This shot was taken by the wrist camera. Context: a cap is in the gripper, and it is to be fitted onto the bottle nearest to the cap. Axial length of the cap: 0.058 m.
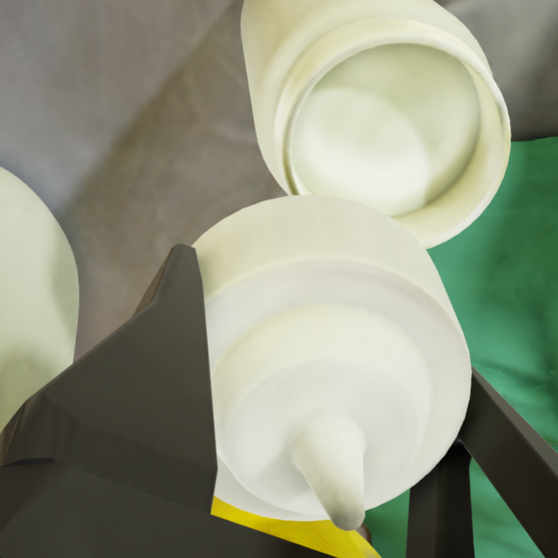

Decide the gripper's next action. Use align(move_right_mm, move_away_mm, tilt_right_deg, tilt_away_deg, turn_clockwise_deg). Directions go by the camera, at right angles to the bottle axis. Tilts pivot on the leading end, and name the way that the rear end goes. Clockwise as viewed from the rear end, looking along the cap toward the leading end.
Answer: align(29.6, -14.9, 1, -3, 0)
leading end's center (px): [303, 325]
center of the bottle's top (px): [397, 149]
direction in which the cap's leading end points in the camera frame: [-0.09, -0.41, 0.91]
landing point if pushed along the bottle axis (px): [290, 256]
